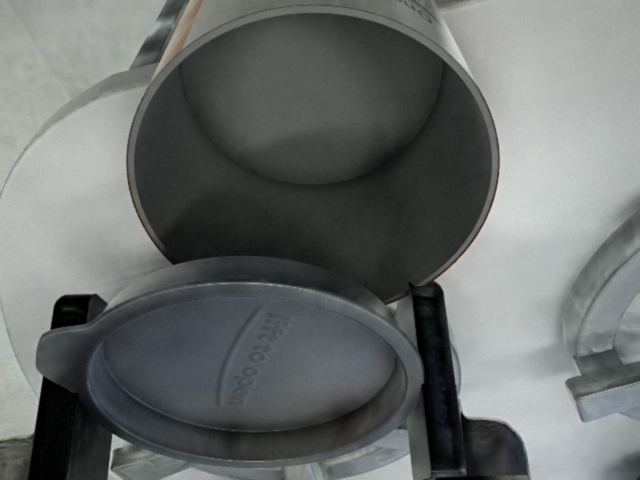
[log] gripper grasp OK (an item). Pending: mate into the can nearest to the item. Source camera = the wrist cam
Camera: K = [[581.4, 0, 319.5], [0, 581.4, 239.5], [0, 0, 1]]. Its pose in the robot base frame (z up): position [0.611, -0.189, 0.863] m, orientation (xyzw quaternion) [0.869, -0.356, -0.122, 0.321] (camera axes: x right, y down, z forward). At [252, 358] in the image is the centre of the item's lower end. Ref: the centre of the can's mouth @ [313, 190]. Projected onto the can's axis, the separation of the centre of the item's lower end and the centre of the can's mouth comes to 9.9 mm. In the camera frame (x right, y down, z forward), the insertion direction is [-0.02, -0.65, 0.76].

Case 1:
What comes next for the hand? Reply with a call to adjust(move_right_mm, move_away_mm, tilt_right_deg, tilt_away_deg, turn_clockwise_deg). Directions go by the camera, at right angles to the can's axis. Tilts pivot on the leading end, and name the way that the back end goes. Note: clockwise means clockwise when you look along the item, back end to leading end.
adjust(9.9, -34.4, -1, -5, 0)
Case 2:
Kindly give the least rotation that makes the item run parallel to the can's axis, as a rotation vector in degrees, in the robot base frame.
[-4, 3, 0]
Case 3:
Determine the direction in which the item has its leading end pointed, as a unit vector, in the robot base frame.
[0.06, 0.07, -1.00]
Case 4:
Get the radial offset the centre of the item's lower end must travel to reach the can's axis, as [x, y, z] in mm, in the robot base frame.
[32.4, 15.4, 0.0]
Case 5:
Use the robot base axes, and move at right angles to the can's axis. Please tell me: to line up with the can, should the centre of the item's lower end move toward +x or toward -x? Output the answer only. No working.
+x
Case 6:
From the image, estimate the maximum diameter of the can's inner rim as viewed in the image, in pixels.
359 px
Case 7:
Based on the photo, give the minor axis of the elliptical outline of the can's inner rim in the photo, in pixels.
295 px
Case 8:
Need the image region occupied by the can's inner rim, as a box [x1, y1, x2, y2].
[134, 14, 492, 309]
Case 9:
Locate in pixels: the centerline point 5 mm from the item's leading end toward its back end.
[251, 380]
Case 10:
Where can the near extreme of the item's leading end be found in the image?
[252, 255]
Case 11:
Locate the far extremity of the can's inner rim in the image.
[303, 311]
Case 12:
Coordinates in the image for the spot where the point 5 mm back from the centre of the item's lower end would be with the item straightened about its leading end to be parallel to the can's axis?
[250, 379]
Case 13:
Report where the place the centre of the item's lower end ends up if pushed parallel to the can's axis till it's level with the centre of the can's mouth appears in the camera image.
[255, 321]
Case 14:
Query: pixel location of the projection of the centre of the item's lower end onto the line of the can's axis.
[314, 226]
